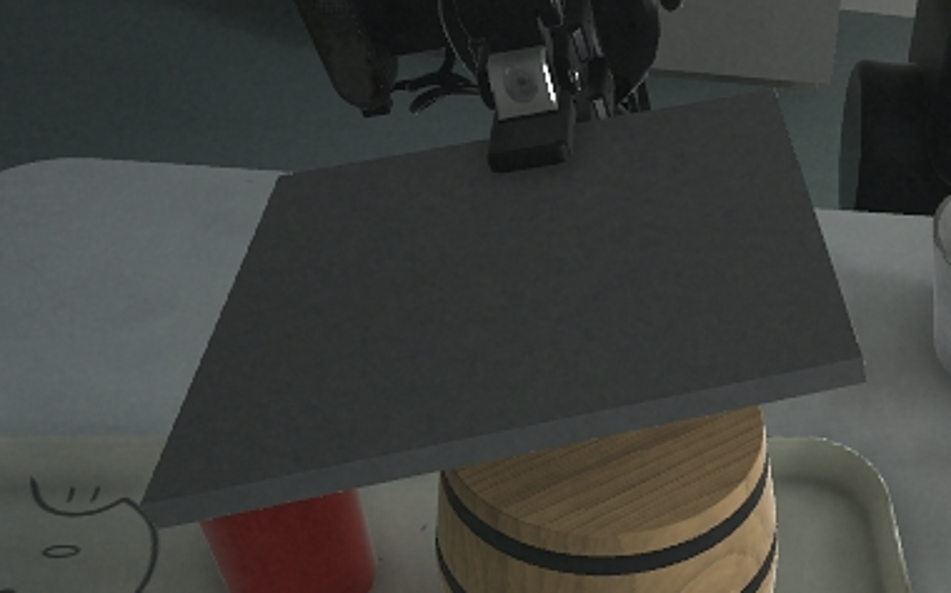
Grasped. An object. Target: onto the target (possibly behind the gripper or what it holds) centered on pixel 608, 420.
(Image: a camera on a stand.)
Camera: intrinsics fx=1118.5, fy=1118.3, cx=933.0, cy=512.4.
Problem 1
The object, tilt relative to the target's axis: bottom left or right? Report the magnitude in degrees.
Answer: Right, 14°

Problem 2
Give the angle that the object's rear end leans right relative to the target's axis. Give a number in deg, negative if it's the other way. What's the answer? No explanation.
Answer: -14

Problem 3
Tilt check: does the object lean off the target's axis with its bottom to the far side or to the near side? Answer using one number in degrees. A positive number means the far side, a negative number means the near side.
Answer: -6

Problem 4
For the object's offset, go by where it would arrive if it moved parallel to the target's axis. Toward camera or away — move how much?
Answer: 23 mm toward the camera.

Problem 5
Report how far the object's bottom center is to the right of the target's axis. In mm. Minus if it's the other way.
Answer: -15

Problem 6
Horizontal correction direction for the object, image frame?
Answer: right

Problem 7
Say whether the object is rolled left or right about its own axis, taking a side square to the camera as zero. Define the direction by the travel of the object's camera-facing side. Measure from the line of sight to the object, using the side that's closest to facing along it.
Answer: Left
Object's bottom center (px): (533, 275)
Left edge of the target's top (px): (440, 427)
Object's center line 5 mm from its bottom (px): (527, 257)
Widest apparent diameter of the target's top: 324 px
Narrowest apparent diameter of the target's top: 211 px
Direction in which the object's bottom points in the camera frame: [0.08, 0.72, 0.69]
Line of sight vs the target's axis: 47°
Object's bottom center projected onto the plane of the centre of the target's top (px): (542, 363)
